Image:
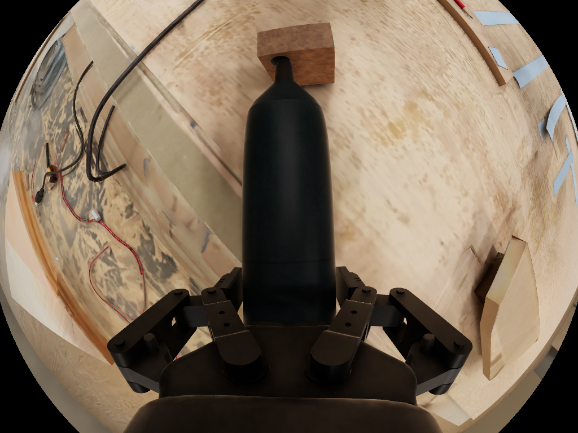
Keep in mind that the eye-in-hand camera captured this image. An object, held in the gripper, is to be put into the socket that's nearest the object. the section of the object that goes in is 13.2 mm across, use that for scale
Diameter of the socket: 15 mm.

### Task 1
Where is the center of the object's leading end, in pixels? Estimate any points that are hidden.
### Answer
(284, 63)
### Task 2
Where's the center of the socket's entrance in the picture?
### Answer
(280, 61)
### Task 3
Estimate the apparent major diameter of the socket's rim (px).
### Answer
19
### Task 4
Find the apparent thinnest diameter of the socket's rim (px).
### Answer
10
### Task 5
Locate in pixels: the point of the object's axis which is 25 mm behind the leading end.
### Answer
(284, 85)
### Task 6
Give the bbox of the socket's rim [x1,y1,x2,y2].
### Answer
[270, 55, 289, 65]
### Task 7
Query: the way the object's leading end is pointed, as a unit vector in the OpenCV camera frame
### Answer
[-0.02, -0.99, 0.11]
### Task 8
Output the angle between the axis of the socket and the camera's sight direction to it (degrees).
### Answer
55
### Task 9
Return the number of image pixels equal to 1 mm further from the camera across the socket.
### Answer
0.7
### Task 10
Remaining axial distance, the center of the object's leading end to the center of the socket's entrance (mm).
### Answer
2 mm
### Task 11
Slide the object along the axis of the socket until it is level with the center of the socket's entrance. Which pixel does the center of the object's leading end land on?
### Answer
(283, 61)
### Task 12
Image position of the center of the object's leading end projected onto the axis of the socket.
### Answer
(280, 63)
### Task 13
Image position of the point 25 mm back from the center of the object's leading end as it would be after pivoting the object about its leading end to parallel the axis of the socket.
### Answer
(285, 90)
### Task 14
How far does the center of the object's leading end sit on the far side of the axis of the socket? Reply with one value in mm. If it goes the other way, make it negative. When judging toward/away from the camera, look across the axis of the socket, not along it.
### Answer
1
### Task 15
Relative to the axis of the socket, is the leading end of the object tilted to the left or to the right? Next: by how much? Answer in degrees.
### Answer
1° right
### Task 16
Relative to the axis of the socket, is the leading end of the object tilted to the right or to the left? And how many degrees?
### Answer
1° right
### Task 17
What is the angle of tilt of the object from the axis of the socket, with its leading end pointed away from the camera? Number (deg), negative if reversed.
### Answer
14
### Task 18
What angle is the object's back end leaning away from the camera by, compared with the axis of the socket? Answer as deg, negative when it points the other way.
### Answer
-14
